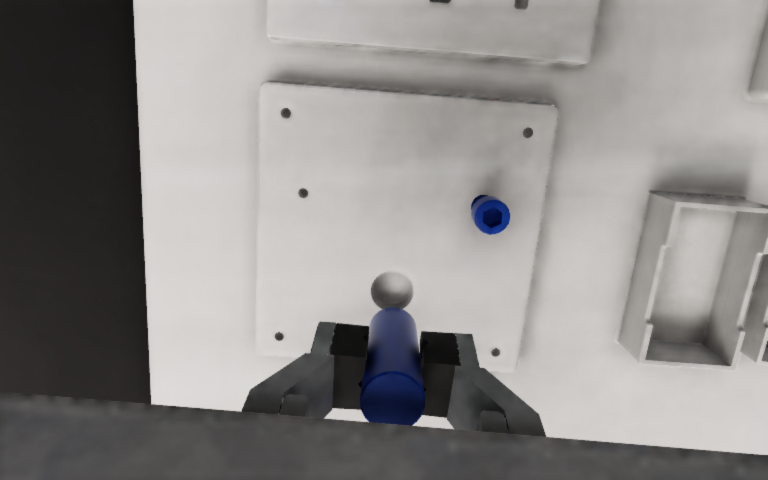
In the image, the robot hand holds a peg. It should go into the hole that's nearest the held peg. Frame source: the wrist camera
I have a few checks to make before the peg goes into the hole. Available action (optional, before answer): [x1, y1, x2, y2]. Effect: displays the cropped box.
[260, 210, 500, 450]
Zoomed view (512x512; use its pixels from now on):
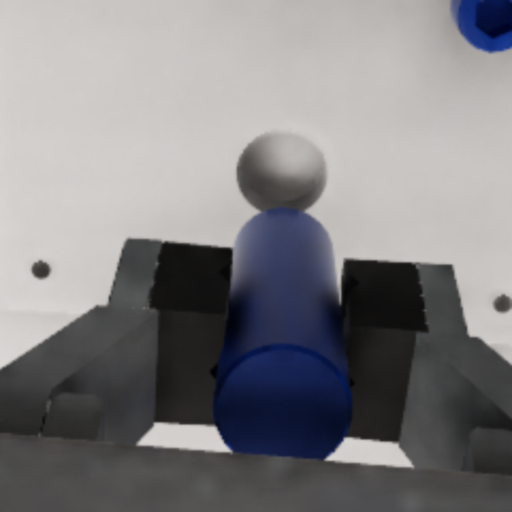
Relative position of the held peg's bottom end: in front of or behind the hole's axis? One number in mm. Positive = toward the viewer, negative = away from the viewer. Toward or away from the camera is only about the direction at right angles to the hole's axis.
0
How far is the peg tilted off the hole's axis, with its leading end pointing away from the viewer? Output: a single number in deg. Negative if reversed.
+4
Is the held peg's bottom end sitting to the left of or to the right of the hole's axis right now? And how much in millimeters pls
0 mm
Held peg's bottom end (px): [283, 255]
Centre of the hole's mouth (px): [282, 173]
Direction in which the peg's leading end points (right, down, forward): [0.02, -0.19, 0.98]
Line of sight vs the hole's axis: 21°
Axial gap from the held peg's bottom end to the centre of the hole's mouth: 36 mm
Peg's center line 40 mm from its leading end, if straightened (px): [287, 394]
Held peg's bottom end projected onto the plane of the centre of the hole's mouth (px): [280, 174]
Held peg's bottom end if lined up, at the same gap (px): [285, 254]
